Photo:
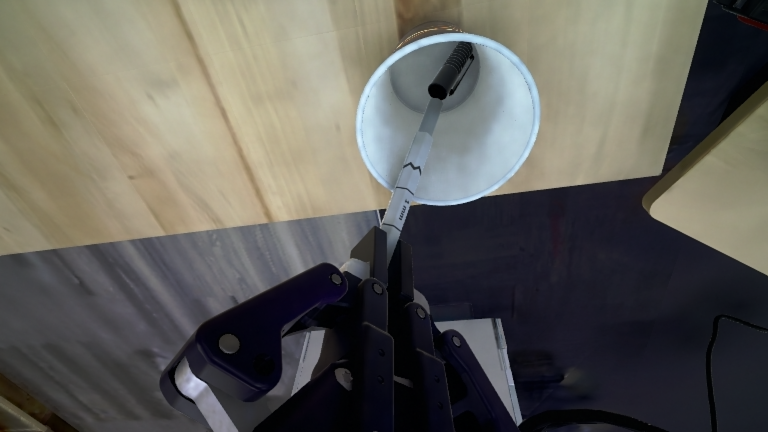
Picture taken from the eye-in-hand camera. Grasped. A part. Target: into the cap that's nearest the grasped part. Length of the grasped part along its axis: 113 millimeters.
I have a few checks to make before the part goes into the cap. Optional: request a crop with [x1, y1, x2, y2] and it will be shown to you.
[390, 70, 490, 170]
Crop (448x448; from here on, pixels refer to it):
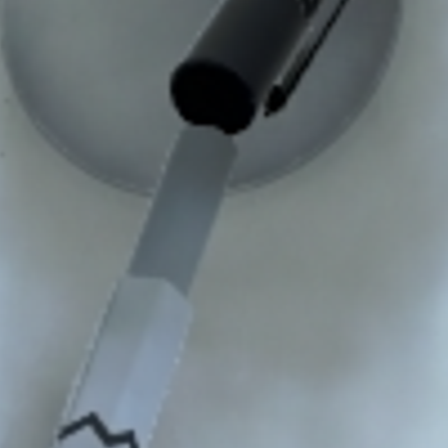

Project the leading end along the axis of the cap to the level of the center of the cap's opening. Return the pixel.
[218, 129]

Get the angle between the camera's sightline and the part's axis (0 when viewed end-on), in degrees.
47°

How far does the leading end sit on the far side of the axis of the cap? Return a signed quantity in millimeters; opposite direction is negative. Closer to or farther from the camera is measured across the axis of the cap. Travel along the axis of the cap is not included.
3.8

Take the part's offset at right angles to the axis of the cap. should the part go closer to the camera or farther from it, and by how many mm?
closer to the camera, 3.8 mm

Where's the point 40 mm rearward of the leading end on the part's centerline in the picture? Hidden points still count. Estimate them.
[120, 386]

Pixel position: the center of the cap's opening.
[211, 98]

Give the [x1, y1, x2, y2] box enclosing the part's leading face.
[173, 125, 237, 174]

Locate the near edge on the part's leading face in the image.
[218, 129]

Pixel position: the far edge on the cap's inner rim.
[196, 124]

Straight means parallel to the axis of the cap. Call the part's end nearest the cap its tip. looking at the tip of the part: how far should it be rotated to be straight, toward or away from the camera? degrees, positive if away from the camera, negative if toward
+2°

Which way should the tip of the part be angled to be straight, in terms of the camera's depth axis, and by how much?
Away from the camera, 2°

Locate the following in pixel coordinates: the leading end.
[205, 150]

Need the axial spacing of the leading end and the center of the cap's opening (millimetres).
4.5 mm

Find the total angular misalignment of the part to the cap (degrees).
9°
